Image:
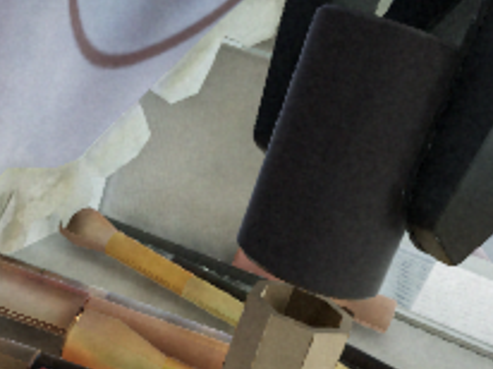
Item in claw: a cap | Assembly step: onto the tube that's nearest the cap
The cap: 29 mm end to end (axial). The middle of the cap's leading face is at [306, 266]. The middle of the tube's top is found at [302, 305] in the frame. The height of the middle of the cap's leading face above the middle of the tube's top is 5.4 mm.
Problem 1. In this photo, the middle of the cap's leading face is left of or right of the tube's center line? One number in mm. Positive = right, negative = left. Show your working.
Leading end at [306, 266], tube at [302, 305]
Gap along the axis ≈ 5.4 mm
Pushed straight on, it lands at [291, 305]
Its miss has a component of 11.0 px left
Scale that way ≈ 7.97 px/mm
Offset = 11.0 / 7.97 = 1.4 mm
Answer: -1.4
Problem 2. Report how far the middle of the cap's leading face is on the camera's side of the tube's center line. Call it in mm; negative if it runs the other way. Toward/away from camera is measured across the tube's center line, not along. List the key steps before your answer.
Leading end at [306, 266], tube at [302, 305]
Gap along the axis ≈ 5.4 mm
Pushed straight on, it lands at [291, 305]
Its miss has a component of 3.7 px toward the camera
Scale that way ≈ 2.86 px/mm
Offset = 3.7 / 2.86 = 1.3 mm
Answer: 1.3
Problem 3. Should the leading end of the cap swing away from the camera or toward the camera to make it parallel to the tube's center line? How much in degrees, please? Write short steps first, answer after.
If it were straight, the cap would be seen about 73° from end-on
It's seen about 73° from end-on
Its top leans 73 - 73 = 0°
Answer: 0°
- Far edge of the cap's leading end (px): [313, 248]
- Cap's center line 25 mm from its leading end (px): [383, 67]
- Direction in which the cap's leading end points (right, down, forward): [-0.33, 0.91, 0.27]
